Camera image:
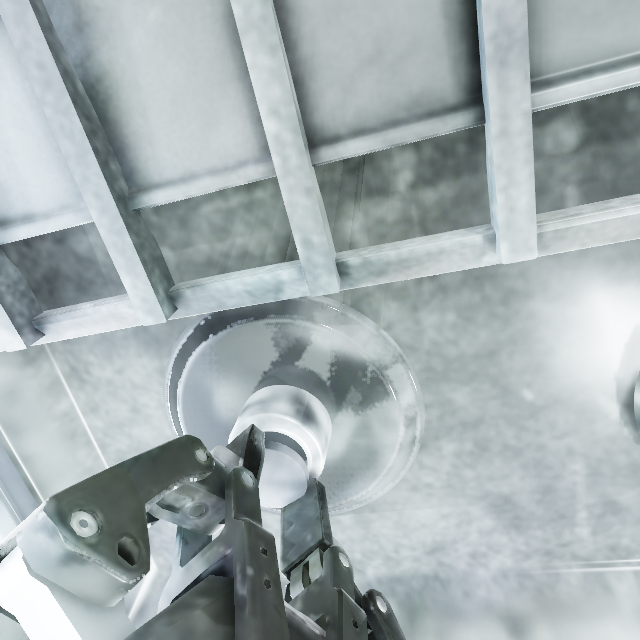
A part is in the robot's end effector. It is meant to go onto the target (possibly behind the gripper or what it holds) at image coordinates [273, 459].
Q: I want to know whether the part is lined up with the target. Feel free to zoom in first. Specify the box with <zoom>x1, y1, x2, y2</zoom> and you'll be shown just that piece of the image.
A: <zoom>210, 370, 360, 520</zoom>
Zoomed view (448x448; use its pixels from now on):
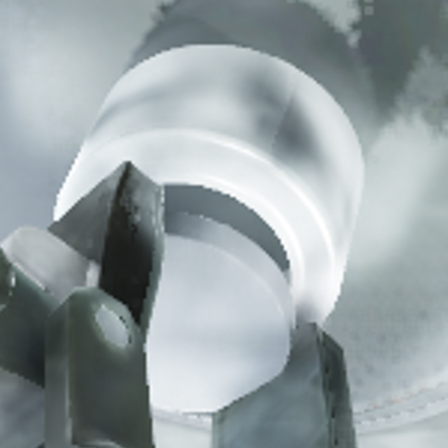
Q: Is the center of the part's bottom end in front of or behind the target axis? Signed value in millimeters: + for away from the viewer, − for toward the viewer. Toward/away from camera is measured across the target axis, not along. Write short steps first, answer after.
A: Leading end at [181, 298], target at [189, 267]
Gap along the axis ≈ 2.2 mm
Pushed straight on, it lands at [185, 288]
Its miss has a component of 20.7 px away from the viewer
Scale that way ≈ 5.16 px/mm
Offset = 20.7 / 5.16 = 4.0 mm
Answer: +4.0
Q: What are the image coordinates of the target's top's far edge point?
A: [160, 345]
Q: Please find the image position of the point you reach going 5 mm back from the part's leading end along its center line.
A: [173, 324]
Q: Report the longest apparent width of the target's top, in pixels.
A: 219 px
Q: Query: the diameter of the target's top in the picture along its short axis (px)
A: 168 px
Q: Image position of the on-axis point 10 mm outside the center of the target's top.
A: [171, 315]
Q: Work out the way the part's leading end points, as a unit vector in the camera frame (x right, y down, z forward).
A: [0.14, -0.43, 0.89]
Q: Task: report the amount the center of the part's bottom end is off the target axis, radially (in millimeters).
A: 4.0 mm
